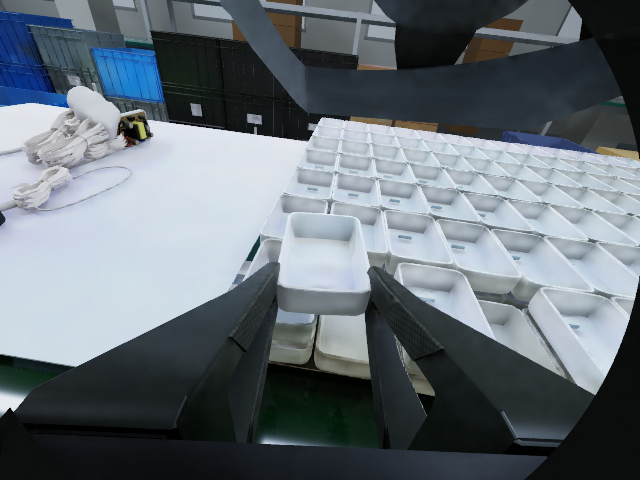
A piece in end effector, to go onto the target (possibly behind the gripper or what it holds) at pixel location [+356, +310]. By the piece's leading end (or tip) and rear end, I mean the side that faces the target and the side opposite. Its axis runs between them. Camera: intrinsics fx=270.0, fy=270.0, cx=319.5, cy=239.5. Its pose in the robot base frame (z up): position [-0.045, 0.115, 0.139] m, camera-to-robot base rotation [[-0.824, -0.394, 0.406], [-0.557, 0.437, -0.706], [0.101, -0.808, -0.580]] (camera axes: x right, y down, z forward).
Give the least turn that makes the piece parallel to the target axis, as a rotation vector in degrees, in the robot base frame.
[0, -1, 0]
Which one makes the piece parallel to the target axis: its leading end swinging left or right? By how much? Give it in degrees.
1° left
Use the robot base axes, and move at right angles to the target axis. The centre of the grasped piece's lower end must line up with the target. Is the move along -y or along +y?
-y
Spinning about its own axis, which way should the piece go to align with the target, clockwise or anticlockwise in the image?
It should go clockwise.
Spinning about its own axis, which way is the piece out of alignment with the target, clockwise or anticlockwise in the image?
It's out anticlockwise.
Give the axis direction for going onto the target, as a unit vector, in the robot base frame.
[0.00, 0.00, -1.00]
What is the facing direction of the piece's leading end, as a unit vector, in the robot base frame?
[-0.02, 0.00, -1.00]
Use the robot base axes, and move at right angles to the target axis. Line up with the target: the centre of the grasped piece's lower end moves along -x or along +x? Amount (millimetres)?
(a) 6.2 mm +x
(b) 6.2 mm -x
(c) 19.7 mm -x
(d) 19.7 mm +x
c
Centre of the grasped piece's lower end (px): (321, 273)
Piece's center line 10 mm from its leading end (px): (323, 257)
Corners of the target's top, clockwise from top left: (325, 268), (387, 278), (399, 369), (312, 355)
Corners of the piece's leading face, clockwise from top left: (292, 239), (350, 243), (361, 319), (279, 314)
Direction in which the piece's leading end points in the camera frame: [-0.08, 0.82, 0.57]
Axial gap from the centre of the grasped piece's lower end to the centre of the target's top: 22.5 mm
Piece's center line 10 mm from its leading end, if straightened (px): (323, 257)
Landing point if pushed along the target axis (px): (317, 303)
